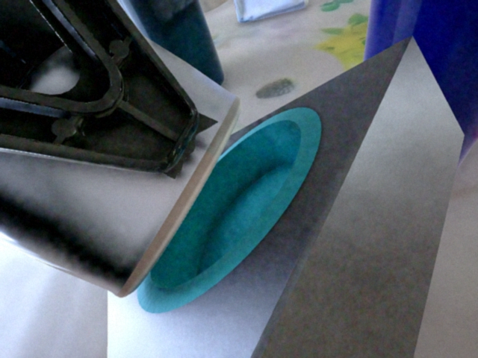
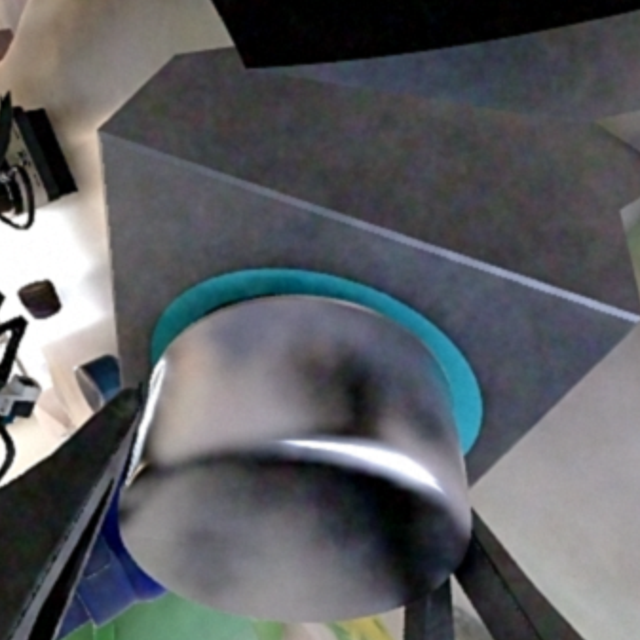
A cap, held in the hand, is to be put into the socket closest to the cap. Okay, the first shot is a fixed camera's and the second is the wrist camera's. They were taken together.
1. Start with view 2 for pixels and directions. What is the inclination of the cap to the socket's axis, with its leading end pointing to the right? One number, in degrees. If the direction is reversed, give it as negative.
-10

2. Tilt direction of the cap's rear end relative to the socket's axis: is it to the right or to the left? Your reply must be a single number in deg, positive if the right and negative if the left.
10

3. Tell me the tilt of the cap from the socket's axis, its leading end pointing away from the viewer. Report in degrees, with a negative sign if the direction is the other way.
8

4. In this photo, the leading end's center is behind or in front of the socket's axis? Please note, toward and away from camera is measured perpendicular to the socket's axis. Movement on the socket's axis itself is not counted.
In front

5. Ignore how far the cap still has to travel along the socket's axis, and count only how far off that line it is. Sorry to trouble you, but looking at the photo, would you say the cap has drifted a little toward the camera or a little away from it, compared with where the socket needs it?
toward
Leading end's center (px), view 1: (187, 191)
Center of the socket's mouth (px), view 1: (218, 191)
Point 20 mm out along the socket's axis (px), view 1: (177, 154)
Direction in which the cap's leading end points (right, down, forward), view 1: [0.83, 0.50, 0.23]
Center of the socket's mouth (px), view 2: (309, 405)
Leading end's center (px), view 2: (301, 415)
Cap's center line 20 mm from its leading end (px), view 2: (297, 483)
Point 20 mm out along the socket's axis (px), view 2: (290, 469)
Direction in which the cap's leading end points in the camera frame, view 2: [0.03, -0.70, 0.71]
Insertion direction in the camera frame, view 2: [0.23, -0.76, 0.61]
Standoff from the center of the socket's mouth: 10 mm
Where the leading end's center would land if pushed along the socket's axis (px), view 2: (310, 385)
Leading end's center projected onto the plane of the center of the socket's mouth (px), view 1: (207, 208)

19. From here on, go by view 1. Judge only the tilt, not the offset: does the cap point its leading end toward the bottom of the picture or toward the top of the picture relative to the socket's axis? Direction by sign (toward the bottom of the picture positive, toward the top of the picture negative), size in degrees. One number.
-11
